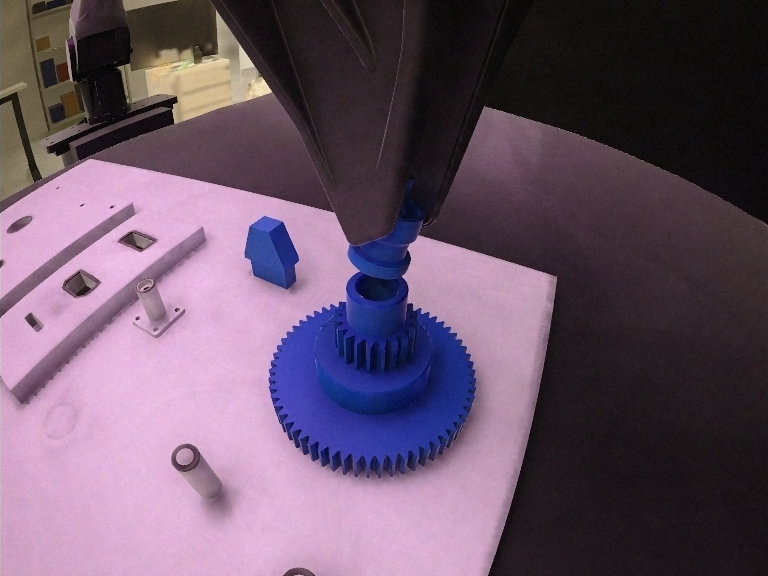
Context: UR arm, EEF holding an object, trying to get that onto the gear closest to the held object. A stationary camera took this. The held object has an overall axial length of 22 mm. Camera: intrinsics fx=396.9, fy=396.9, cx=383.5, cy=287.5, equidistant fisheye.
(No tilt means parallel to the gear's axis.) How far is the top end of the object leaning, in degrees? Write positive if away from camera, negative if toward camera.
+3.3°
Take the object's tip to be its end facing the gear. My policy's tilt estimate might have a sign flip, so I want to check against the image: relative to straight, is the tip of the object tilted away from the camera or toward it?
The tip is tilted toward the camera.
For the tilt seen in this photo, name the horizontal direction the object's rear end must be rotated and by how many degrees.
Left, 13.5°
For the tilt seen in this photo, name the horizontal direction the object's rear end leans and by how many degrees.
Right, 13.5°
